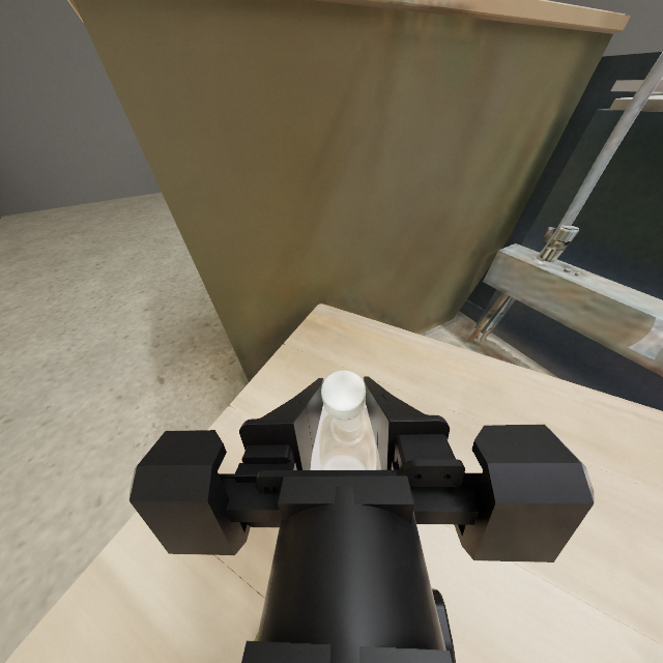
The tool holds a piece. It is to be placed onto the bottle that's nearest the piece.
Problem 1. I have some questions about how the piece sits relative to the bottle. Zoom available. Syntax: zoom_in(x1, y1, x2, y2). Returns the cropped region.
zoom_in(270, 340, 380, 450)
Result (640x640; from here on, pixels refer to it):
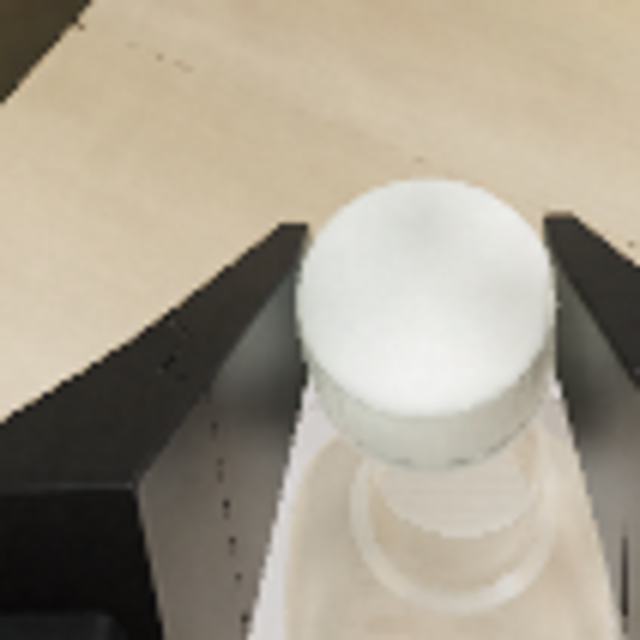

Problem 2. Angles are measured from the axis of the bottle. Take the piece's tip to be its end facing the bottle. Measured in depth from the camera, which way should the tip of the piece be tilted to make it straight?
Toward the camera

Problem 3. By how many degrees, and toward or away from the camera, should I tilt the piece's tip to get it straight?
5.5 degrees, toward the camera.

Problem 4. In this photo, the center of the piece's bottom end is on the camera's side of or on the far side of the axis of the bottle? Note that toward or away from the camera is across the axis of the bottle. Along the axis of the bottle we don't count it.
far side

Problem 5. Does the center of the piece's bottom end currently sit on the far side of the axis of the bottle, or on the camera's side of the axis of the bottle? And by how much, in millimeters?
6.3 mm to the far side

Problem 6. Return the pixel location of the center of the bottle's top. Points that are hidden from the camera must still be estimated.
(457, 446)

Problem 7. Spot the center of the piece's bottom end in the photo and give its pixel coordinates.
(431, 353)

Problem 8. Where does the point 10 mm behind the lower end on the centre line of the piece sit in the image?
(427, 320)

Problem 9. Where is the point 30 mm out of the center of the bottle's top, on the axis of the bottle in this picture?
(465, 332)

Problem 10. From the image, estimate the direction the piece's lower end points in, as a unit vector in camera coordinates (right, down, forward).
[0.08, 0.64, 0.76]

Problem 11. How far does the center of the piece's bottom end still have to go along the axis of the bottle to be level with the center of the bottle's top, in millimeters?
12.8 mm

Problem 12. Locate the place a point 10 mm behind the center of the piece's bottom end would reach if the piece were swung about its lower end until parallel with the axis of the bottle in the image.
(433, 314)

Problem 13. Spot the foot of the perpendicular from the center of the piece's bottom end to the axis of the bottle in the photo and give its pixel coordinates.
(460, 400)

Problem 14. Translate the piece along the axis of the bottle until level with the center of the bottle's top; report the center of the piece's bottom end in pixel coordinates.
(429, 400)

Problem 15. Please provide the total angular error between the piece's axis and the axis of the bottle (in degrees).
6.4
